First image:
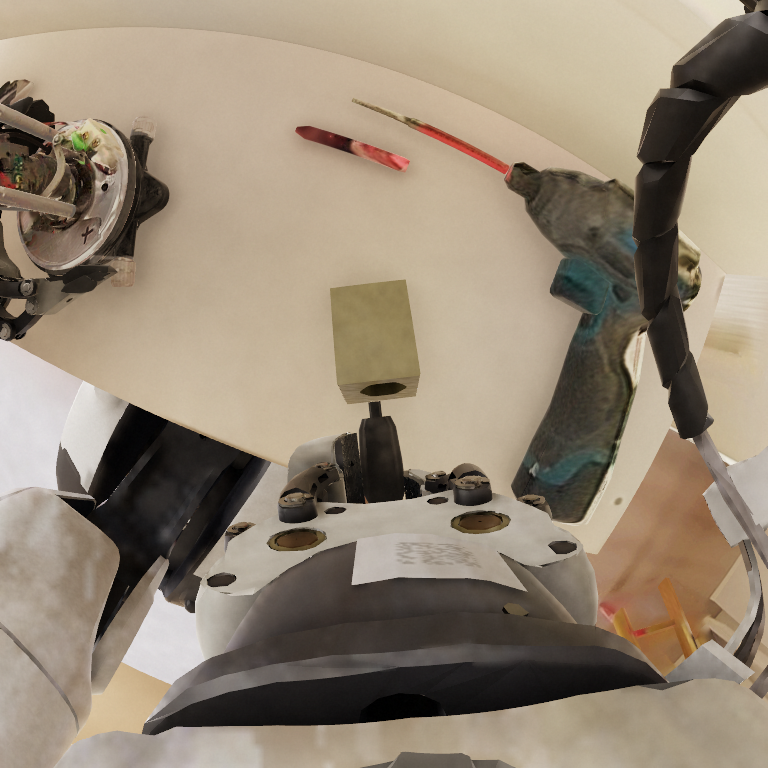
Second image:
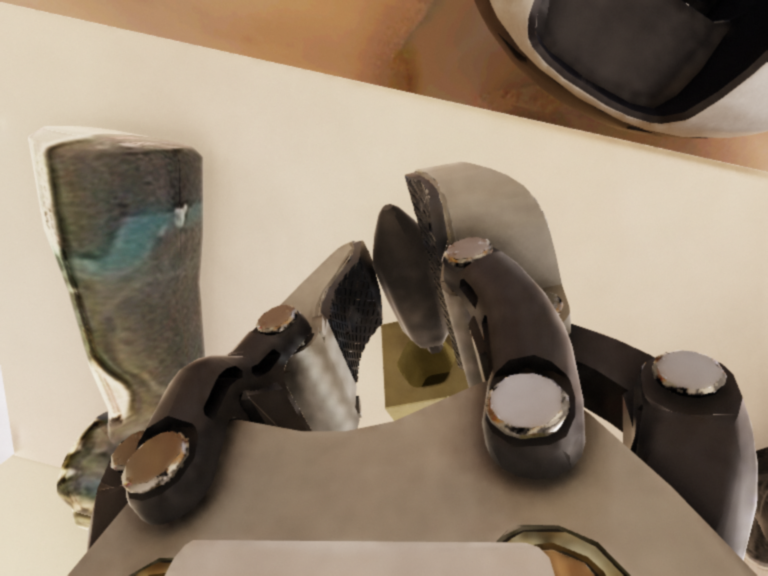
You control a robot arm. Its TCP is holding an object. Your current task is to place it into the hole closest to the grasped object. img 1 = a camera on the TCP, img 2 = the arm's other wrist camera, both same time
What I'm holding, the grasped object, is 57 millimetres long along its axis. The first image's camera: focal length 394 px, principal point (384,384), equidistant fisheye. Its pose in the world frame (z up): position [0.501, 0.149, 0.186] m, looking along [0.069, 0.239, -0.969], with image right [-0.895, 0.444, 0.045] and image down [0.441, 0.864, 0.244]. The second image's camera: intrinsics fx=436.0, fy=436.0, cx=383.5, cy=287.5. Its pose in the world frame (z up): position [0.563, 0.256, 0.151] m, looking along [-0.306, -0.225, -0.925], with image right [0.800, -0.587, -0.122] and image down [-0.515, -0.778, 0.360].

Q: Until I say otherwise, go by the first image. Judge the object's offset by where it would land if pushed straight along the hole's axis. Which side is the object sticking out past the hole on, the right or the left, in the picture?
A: left
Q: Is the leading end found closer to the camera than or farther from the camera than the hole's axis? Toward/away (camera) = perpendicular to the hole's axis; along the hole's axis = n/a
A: Farther
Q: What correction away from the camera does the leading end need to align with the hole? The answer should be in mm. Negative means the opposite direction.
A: -1.5
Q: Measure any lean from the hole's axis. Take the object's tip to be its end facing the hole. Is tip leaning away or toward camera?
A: toward
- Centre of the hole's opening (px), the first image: (383,389)
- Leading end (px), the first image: (374,401)
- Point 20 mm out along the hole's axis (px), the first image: (388,433)
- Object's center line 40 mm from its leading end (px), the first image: (384,489)
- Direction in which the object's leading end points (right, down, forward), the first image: [-0.11, -0.99, 0.08]
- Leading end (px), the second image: (435,347)
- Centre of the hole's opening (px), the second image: (425,360)
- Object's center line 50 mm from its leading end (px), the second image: (394,228)
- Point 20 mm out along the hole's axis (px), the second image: (411,330)
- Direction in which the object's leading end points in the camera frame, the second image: [0.30, 0.74, 0.60]
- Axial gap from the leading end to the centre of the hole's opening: 4.7 mm
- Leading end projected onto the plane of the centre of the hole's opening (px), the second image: (438,354)
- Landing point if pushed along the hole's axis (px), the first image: (373,391)
